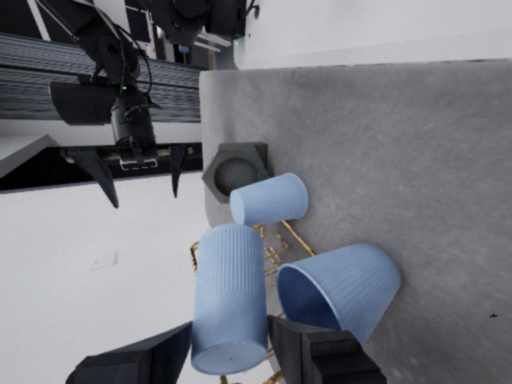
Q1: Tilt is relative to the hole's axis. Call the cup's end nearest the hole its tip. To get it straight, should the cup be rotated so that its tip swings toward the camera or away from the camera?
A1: Toward the camera

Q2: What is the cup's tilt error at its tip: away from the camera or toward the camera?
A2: The tip is off by 3° away from the camera.

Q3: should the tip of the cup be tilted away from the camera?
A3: no

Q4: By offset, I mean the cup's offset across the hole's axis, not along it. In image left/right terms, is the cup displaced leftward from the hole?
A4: Yes

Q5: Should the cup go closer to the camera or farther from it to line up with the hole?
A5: Closer
